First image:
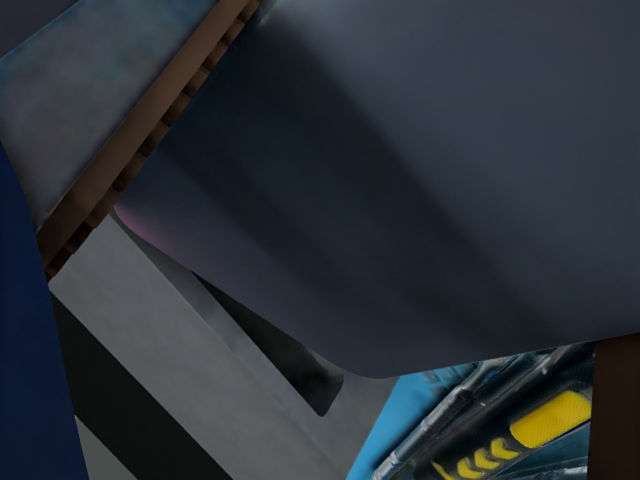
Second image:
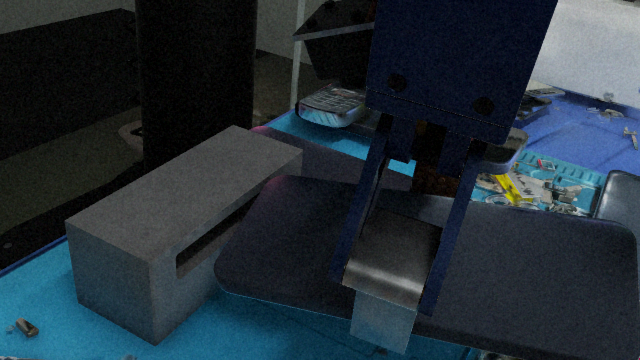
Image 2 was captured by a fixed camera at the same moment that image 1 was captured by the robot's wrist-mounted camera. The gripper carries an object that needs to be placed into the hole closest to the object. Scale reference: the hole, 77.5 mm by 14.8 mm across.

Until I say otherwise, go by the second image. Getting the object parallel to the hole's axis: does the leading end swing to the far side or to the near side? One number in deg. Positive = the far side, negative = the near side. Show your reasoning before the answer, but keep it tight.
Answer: If it were straight, the object would be seen about 63° from end-on
It's seen about 64° from end-on
Its back end leans 64 - 63 = 1° to the far side, so its leading end points to the near side
=> 1
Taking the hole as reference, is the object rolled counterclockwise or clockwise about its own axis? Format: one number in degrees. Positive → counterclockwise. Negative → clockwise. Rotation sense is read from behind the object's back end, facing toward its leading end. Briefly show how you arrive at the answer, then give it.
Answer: Across its leading end, its midline runs from (212, 274) to (270, 184)
Matched to the hole, that would run from (209, 263) to (271, 195)
So it's rolled about 12° counterclockwise
=> 12
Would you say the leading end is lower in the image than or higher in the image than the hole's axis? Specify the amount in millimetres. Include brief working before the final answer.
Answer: Leading end at (243, 226), hole at (230, 226)
Gap along the axis ≈ 7.1 mm
Pushed straight in, it lands at (231, 221)
Its miss has a component of 5.4 px toward the top of the picture
Scale that way ≈ 2.1 px/mm
Offset = 5.4 / 2.1 = 2.6 mm
=> higher, 2.6 mm
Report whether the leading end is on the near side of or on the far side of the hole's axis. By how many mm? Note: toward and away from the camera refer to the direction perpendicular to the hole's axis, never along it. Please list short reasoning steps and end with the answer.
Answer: The second image: leading end at (243, 226), hole at (230, 226)
The first image: leading end at (249, 286), hole at (239, 286)
Let g be the gap along the axis, d the offset away from the second image's camera, and s the offset downward in the second image
s ≈ -2.6 mm
In the second image it looks 5.5 mm out along the axis: 0.88 g + 0.48 d = 5.5
In the first image it looks 0.7 mm across the axis (down is positive): -0.96 d + 0.29 s = 0.7
Solving: g = 7.1 mm, d = -1.5 mm
=> near side, 1.5 mm
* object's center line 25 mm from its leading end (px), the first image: (298, 260)
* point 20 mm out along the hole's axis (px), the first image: (291, 267)
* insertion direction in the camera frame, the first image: [-0.65, 0.26, 0.71]
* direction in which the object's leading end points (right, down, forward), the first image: [-0.48, 0.27, 0.83]
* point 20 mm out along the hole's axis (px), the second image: (265, 241)
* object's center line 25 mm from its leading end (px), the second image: (291, 234)
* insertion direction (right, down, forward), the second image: [-0.87, -0.32, 0.38]
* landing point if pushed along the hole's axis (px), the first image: (231, 293)
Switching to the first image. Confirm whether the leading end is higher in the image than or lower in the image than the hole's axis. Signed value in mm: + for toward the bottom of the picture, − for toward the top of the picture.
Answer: 0.7
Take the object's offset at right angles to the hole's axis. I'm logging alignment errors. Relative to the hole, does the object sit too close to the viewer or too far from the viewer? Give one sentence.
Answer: It sits too close to the viewer.
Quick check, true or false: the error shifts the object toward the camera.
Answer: True
